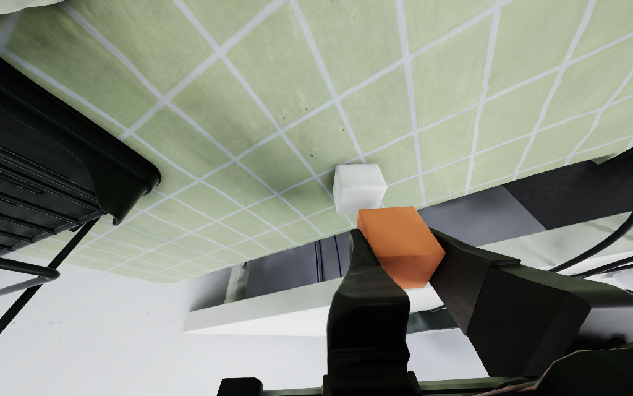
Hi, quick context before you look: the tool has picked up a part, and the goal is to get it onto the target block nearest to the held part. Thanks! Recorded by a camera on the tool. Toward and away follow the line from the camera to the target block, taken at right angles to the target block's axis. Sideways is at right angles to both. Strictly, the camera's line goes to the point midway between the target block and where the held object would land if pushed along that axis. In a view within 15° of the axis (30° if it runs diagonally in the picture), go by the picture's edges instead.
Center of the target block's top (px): x=360, y=203
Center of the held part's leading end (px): x=381, y=226
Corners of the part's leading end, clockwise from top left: x=358, y=208, x=413, y=205, x=401, y=240, x=354, y=243
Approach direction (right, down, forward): [-0.07, -0.77, 0.64]
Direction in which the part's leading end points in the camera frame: [-0.03, -0.62, 0.79]

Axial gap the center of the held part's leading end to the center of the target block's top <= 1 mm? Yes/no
No
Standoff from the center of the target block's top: 20.1 mm
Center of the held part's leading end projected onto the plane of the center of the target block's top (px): x=373, y=203

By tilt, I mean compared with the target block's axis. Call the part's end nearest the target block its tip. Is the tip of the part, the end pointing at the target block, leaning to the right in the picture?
No

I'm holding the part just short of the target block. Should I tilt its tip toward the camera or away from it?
Toward the camera.

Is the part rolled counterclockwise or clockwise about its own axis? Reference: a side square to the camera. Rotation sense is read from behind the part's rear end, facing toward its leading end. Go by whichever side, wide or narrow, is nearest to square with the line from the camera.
Clockwise

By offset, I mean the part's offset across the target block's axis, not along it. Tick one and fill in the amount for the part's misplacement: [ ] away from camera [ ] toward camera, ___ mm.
Away from camera, 5.0 mm

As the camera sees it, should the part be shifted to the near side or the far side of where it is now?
the near side

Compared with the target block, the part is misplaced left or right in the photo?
Right

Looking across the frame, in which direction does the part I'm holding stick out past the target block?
To the right.

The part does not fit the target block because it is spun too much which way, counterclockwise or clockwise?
counterclockwise

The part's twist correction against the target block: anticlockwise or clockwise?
The twist correction is clockwise.
